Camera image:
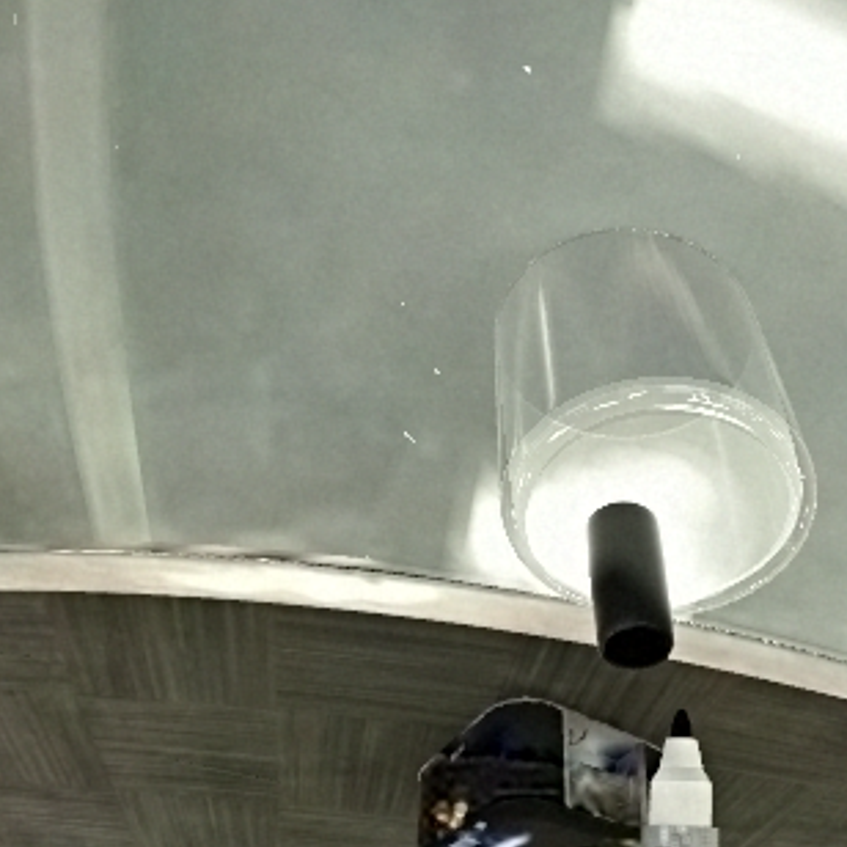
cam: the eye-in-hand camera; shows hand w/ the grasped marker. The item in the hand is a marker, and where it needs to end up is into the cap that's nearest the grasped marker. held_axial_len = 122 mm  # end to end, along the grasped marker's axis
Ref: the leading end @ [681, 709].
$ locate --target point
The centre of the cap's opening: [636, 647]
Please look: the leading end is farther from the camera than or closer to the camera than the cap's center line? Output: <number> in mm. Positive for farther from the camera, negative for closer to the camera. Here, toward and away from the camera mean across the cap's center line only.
+4.1

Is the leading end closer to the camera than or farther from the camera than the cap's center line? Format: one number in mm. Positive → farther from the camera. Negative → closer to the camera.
+4.1

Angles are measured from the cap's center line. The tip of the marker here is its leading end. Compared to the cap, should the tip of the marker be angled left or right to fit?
Left.

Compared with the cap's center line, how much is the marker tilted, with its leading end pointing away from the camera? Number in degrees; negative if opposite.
-24

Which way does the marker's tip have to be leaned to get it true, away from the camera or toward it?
Away

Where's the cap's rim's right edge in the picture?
[668, 644]

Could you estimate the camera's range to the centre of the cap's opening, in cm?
17.4 cm

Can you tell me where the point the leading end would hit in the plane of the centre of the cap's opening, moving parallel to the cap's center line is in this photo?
[674, 656]

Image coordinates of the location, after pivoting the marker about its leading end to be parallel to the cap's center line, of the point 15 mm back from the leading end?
[688, 772]
